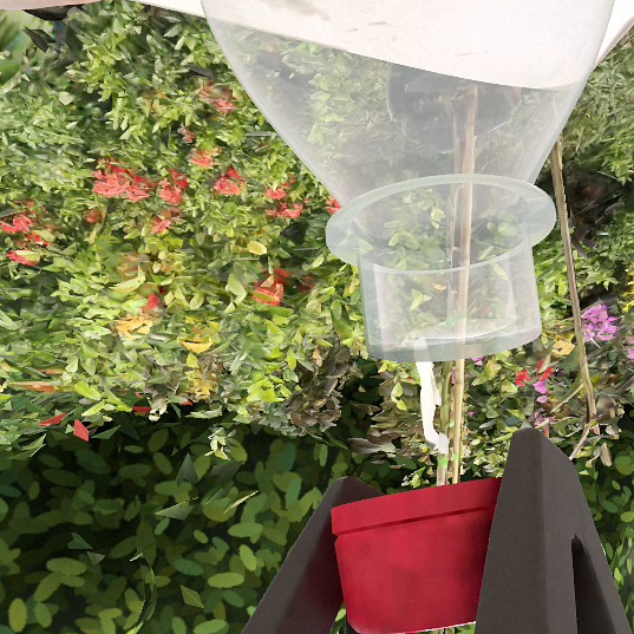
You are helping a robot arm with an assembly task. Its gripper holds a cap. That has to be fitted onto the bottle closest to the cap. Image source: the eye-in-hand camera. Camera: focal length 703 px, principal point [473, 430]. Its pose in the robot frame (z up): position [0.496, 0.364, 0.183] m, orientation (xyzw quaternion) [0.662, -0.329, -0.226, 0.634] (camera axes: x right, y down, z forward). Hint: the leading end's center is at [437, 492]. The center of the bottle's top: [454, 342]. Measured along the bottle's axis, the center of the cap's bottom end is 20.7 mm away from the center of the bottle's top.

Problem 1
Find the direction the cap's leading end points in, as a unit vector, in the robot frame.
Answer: [-0.06, 0.01, -1.00]

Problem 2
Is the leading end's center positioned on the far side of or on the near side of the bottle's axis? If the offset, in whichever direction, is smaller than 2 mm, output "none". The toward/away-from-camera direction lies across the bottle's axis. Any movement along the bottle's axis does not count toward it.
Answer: far side

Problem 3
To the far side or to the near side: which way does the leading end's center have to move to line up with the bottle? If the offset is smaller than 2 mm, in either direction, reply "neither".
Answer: near side

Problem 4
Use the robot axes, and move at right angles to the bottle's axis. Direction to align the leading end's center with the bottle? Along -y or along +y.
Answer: +y

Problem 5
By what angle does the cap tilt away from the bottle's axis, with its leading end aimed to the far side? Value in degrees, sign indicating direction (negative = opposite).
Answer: 2.2

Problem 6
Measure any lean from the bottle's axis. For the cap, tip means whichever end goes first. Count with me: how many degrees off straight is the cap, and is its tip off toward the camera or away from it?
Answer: 2.2 degrees, away from the camera.

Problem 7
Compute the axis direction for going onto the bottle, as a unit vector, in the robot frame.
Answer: [0.00, 0.00, -1.00]

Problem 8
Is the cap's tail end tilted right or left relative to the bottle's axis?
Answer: right

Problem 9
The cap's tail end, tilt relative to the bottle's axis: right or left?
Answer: right
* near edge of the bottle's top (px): [454, 320]
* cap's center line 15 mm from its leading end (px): [453, 592]
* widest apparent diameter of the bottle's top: 177 px
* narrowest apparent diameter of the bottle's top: 39 px
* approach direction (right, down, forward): [-0.12, -0.99, 0.09]
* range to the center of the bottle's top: 10.1 cm
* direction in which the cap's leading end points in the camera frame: [-0.17, -0.98, 0.13]
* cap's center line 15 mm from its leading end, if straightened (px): [448, 593]
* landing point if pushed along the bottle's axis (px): [421, 358]
